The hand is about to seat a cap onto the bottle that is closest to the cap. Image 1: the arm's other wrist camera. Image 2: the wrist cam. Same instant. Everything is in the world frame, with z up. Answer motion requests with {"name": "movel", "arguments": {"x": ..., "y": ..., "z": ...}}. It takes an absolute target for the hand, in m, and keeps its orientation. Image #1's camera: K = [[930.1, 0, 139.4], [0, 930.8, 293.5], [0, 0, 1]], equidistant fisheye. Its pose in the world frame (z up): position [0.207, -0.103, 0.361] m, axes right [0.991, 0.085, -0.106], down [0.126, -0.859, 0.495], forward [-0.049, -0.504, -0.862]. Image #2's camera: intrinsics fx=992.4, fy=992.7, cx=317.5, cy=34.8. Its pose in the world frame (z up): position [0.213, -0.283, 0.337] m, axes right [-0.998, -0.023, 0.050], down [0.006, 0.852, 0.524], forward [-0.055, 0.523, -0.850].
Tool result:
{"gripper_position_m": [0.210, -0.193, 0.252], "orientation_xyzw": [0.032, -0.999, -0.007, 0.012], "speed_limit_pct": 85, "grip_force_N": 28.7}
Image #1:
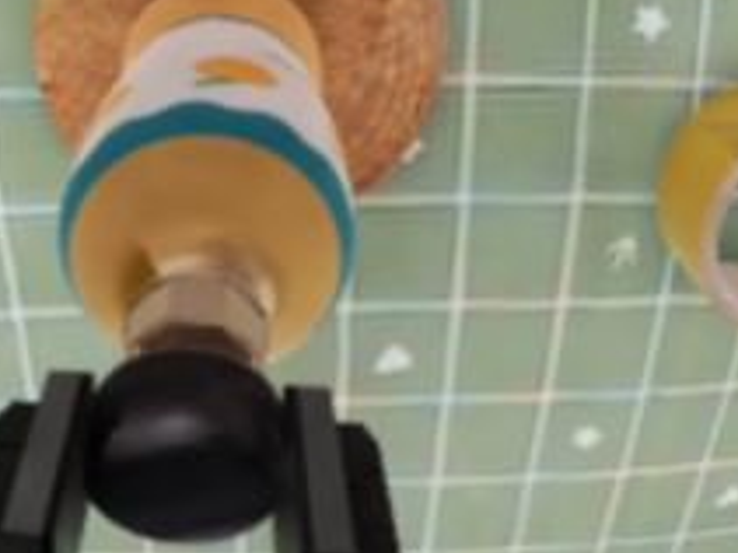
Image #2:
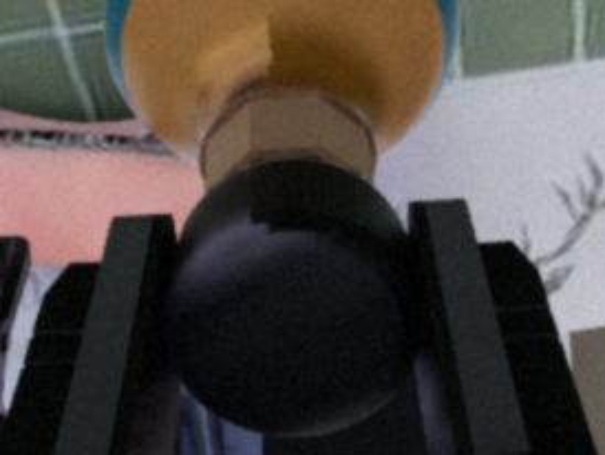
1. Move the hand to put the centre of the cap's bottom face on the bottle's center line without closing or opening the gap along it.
{"name": "movel", "arguments": {"x": 0.210, "y": -0.193, "z": 0.252}}
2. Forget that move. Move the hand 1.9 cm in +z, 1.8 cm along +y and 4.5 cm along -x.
{"name": "movel", "arguments": {"x": 0.165, "y": -0.175, "z": 0.271}}
